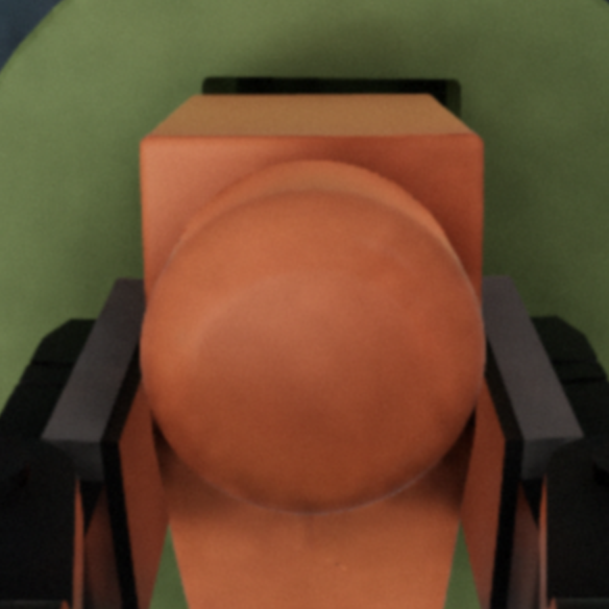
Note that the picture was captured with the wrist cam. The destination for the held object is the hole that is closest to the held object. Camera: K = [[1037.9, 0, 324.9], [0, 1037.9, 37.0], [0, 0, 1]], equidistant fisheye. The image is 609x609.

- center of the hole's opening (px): [329, 324]
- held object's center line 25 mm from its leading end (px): [312, 413]
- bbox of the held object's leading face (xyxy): [188, 92, 437, 545]
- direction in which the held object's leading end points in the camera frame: [0.00, -0.05, 1.00]
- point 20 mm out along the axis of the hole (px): [319, 375]
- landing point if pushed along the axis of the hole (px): [317, 327]
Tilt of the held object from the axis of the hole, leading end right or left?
left
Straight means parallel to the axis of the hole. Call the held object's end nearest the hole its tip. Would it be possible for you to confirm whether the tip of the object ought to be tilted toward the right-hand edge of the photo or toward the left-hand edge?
It ought to be tilted toward the right-hand edge.
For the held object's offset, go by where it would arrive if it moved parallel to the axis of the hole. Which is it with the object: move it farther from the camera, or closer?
Move it closer to the camera, 1 mm.
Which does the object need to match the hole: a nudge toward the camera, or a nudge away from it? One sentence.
It needs a nudge toward the camera.
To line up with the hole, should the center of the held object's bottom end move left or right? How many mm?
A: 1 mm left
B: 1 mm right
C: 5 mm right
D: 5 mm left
B
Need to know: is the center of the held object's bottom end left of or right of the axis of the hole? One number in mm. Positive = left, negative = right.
1
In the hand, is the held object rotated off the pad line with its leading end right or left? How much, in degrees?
right, 1°
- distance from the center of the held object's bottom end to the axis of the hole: 2 mm
